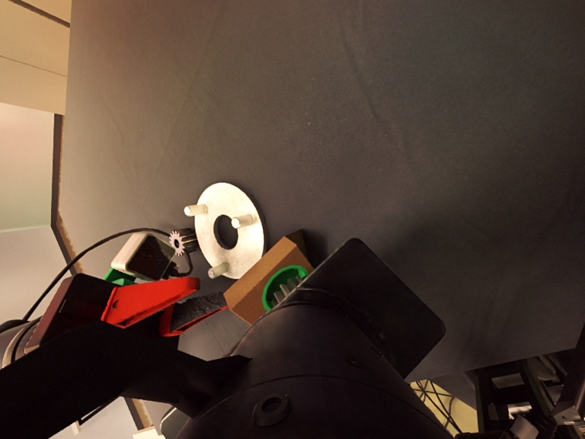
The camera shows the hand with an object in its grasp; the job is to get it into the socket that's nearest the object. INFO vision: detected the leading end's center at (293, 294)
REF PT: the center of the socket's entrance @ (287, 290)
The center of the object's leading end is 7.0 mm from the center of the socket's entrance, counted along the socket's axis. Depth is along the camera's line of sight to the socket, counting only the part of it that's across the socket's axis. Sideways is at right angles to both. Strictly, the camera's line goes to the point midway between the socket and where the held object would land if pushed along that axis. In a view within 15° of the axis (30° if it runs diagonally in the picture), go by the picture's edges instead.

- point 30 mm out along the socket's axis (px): (306, 311)
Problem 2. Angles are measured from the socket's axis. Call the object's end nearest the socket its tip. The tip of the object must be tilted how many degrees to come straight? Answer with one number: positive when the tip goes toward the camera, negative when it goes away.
-2.7°
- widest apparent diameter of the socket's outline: 49 px
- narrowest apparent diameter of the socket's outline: 34 px
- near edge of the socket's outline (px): (275, 276)
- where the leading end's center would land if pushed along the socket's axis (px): (289, 290)
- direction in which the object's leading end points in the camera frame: [-0.44, -0.38, 0.81]
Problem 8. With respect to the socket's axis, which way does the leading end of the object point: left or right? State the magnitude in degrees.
7.4° right
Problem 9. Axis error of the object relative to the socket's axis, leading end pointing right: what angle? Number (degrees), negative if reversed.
7.4
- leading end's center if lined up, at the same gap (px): (291, 294)
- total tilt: 7.9°
